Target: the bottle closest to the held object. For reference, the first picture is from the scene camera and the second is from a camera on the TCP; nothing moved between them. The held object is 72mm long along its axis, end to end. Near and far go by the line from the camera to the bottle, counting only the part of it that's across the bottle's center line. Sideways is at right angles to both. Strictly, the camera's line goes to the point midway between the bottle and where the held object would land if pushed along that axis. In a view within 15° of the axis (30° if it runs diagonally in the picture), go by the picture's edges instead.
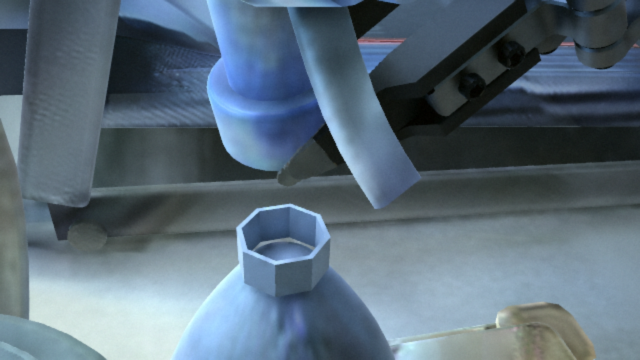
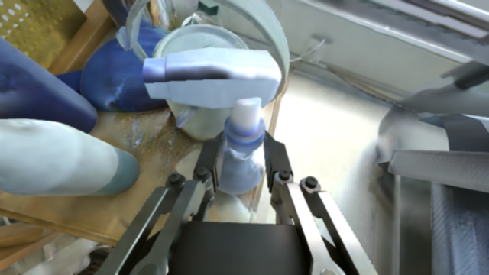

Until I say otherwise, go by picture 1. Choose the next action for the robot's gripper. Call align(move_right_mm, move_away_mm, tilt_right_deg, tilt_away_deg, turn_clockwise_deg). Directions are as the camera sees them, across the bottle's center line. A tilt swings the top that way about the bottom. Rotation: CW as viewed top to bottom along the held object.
align(-0.9, 2.6, 8, 11, 0)
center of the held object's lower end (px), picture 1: [286, 124]
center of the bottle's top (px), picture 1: [283, 232]
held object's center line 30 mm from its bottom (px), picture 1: [265, 14]
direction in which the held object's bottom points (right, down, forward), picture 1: [0.10, 0.69, 0.72]
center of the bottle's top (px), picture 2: [242, 147]
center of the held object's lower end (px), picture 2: [244, 136]
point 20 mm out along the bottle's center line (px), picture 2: [245, 142]
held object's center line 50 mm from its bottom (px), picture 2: [245, 92]
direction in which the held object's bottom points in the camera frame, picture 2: [-0.01, 0.52, 0.86]
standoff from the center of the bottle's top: 36.6 mm
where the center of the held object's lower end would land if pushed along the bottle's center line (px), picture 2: [240, 147]
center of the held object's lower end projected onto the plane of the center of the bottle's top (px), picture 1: [286, 238]

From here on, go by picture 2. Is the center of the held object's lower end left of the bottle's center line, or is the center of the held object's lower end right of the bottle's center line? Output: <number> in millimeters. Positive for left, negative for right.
2.6

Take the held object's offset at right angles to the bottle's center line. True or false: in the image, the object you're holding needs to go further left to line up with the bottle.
False

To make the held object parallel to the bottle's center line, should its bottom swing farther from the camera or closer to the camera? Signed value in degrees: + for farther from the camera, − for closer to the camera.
9

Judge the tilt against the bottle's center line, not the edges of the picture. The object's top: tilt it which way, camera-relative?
Toward the camera.
